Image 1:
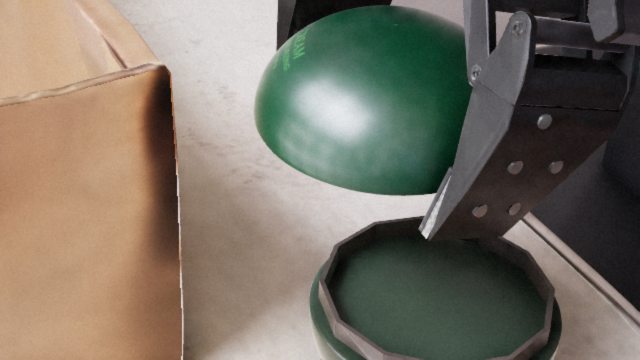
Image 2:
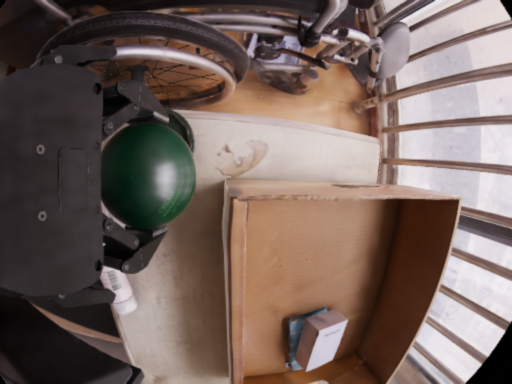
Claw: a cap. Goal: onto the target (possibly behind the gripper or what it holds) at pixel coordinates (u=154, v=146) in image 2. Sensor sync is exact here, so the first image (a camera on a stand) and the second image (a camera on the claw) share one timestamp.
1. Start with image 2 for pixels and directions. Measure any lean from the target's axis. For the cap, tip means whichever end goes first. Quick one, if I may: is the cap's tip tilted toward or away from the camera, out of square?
Away
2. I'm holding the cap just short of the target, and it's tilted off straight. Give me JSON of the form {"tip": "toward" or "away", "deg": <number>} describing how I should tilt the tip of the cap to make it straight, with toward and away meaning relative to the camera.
{"tip": "toward", "deg": 2.1}
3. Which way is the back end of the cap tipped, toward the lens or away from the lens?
Toward the lens
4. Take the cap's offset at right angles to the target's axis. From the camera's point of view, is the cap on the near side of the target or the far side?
The near side.
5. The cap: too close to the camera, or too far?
Too close
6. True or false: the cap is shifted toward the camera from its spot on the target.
True
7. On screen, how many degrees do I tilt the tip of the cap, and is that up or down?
2.7°, up
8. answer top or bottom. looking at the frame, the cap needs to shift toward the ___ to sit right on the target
top
